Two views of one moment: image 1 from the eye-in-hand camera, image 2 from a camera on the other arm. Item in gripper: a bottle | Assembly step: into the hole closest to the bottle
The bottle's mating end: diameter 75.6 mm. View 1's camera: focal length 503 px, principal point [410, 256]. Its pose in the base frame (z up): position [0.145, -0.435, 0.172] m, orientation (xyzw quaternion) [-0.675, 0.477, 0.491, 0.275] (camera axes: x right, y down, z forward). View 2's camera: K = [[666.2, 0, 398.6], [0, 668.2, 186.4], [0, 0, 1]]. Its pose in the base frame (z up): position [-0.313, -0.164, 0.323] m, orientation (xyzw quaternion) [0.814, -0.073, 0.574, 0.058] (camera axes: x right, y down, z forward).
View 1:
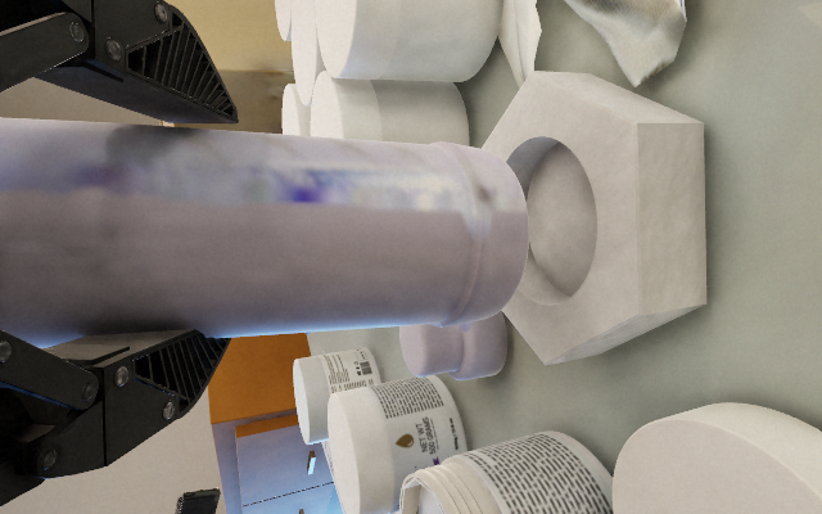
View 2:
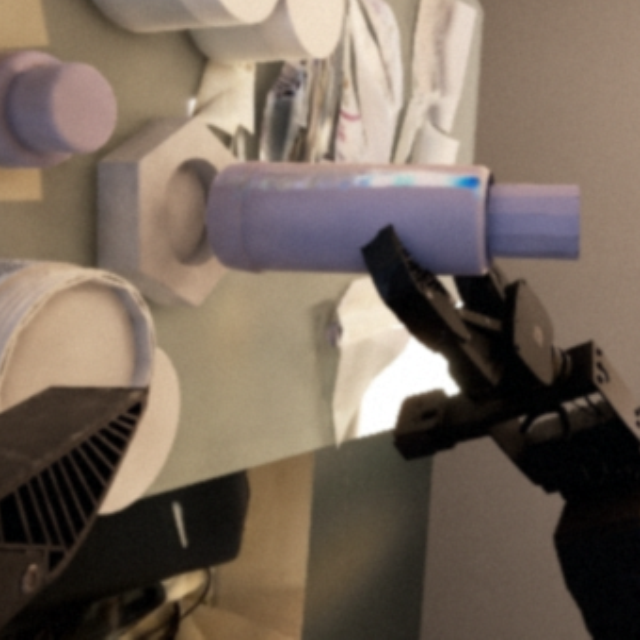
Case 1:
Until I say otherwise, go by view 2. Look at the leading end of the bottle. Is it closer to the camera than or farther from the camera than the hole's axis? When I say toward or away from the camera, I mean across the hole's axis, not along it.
Closer

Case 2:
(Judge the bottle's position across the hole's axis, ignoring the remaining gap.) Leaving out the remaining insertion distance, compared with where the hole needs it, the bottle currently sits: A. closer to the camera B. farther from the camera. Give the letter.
A

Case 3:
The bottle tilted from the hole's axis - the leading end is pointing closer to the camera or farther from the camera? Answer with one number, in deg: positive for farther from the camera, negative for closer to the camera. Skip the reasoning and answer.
-5

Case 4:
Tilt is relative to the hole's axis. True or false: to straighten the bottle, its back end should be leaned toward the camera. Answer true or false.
true

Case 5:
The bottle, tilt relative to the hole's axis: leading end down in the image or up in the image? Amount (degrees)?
1° down

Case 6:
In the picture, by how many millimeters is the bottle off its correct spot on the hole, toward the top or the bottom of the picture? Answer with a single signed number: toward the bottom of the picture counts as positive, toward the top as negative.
+2.1 mm
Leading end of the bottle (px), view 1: [483, 235]
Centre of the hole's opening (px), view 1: [537, 222]
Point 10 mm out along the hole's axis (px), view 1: [519, 223]
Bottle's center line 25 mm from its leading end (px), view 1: [432, 235]
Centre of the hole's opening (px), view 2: [197, 212]
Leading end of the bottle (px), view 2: [229, 216]
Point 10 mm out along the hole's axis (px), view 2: [209, 212]
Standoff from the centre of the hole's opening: 28.8 mm
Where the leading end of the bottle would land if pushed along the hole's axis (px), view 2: [194, 215]
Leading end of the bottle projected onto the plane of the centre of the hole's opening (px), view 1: [538, 229]
